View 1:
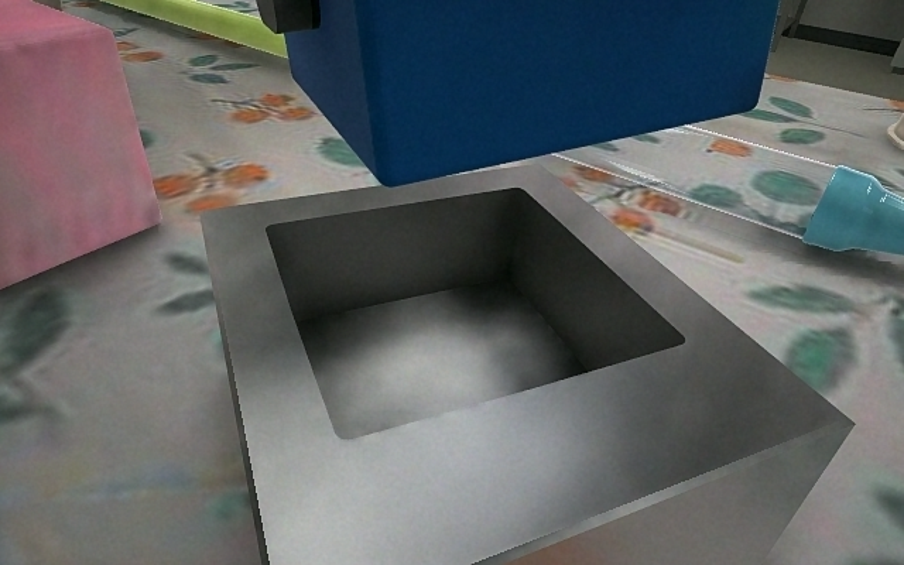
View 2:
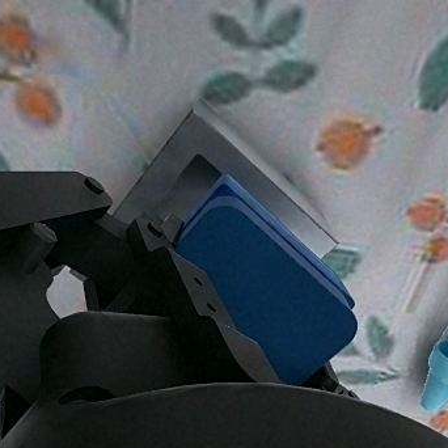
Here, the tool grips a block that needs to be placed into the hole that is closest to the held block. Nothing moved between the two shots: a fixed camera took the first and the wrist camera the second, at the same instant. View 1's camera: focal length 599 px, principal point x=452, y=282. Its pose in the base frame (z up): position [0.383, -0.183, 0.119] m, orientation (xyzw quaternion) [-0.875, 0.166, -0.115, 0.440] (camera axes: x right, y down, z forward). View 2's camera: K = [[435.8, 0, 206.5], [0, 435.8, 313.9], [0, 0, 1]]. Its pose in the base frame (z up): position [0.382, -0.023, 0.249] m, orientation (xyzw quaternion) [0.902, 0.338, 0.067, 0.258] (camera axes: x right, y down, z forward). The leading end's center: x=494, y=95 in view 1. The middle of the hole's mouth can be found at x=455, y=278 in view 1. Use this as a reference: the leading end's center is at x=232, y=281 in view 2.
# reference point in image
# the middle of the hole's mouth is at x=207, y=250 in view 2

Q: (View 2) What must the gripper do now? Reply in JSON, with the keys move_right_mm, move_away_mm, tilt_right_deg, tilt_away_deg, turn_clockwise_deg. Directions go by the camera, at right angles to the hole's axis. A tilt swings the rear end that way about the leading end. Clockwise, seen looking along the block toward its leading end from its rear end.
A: {"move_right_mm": -12.5, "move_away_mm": 0.9, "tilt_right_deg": 1, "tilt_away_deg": 6, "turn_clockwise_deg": 0}
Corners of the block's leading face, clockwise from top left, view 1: x=292, y=82, x=555, y=42, x=760, y=113, x=380, y=195
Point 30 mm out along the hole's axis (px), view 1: x=465, y=138
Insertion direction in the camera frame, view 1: [-0.06, 0.81, 0.59]
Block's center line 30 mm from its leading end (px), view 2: x=231, y=309
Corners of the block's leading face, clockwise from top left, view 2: x=225, y=170, x=340, y=276, x=237, y=372, x=128, y=285
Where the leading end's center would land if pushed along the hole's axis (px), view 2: x=232, y=250
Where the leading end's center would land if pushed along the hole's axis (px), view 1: x=479, y=249
